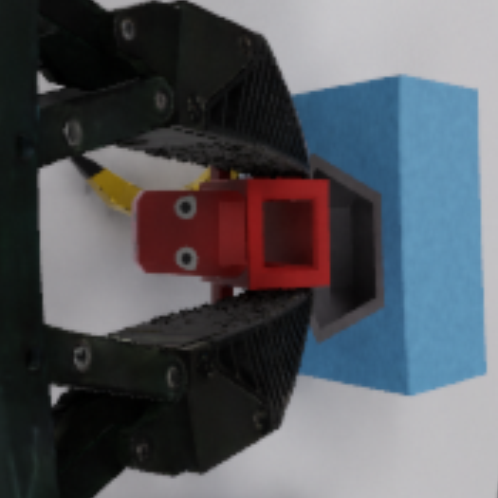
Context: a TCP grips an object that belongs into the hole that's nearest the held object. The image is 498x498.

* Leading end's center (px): [299, 232]
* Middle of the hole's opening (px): [336, 249]
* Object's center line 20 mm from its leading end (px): [235, 232]
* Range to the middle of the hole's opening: 23.9 cm
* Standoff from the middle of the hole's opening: 24 mm
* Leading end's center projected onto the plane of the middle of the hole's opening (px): [358, 230]
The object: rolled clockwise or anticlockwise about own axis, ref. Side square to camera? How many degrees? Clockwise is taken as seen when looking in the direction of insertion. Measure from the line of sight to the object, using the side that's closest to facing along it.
1° clockwise
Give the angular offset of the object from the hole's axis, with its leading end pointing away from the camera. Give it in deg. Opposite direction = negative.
-10
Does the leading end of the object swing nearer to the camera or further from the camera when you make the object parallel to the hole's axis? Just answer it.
Further
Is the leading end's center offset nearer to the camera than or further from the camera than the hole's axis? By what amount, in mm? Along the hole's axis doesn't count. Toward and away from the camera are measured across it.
11 mm nearer
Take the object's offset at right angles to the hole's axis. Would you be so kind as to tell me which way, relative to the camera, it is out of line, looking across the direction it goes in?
Toward the camera
